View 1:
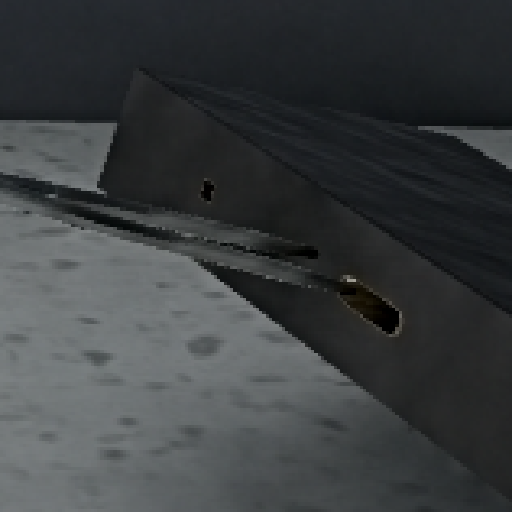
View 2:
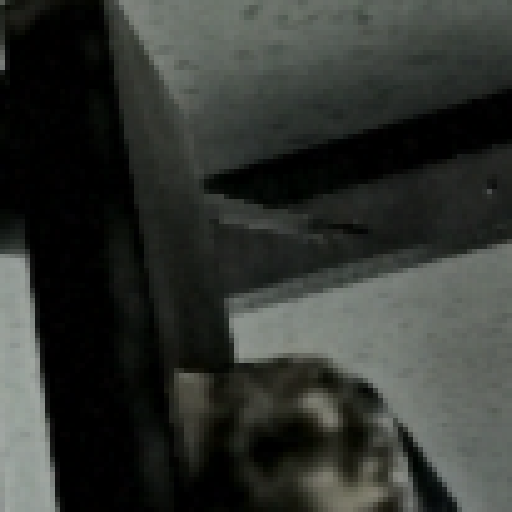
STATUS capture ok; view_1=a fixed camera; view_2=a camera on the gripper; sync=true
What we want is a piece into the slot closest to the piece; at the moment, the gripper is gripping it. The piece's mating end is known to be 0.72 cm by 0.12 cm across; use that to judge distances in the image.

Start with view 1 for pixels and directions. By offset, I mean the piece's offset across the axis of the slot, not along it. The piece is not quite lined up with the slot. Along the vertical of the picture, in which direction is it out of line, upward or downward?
Upward
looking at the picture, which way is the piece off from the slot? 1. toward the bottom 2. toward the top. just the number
2
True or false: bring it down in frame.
True
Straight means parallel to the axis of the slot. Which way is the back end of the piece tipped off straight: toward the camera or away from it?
The back end is tipped toward the camera.
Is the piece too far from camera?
Yes
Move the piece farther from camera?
No
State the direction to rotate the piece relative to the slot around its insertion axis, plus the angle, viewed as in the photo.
counterclockwise, 6°
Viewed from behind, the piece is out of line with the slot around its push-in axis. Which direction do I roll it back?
Counterclockwise
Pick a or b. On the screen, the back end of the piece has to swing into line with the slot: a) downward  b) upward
a
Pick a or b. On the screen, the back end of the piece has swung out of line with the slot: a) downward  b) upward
b
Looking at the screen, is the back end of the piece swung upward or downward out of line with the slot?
upward
